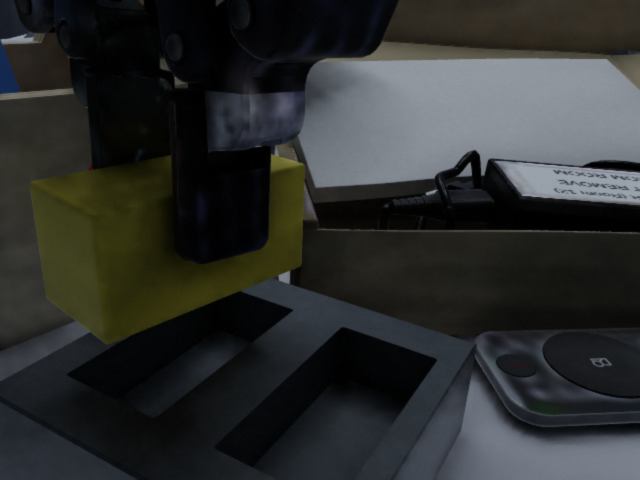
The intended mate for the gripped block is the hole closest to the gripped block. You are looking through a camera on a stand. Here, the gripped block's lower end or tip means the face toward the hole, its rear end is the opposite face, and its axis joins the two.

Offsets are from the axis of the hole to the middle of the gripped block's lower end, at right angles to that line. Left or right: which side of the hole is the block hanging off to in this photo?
left

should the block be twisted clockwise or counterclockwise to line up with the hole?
counterclockwise

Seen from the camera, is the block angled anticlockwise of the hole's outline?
No

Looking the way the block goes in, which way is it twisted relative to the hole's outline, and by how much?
Clockwise, 13°

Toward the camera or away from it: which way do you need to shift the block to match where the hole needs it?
Away

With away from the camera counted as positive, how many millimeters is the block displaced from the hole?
-5.4 mm

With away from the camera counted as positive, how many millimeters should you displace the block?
5.4 mm
